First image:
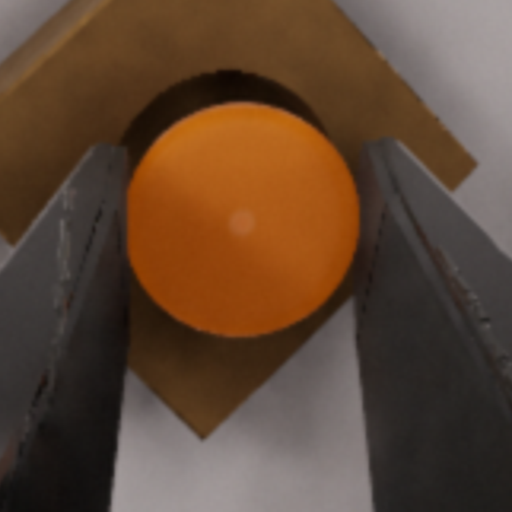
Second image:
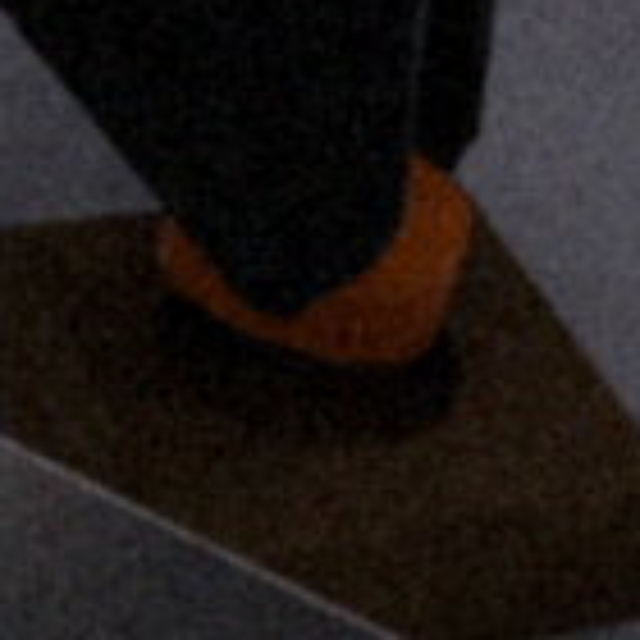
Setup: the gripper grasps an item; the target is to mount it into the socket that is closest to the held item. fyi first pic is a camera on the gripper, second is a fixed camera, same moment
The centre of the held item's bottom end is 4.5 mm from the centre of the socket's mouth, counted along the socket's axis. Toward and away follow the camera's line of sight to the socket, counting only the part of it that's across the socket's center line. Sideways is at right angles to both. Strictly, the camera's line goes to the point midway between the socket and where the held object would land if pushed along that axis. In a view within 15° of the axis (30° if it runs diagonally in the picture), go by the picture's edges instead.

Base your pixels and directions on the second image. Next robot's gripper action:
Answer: Swing the item's tail end 8° left and 15° closer to the camera, pivoting on its leading end. Shift the item 2 mm right. Then guide it straight in.
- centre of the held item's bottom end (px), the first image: [240, 213]
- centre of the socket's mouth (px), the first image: [224, 188]
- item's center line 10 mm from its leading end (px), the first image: [241, 222]
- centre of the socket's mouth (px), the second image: [311, 348]
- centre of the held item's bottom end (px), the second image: [296, 294]
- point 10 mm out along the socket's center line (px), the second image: [331, 241]
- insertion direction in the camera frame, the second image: [-0.28, 0.70, 0.65]
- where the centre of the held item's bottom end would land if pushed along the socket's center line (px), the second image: [287, 341]
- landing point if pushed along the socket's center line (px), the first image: [226, 206]
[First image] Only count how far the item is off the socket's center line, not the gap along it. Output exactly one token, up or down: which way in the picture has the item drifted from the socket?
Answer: down
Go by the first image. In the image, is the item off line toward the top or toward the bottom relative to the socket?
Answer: Toward the bottom
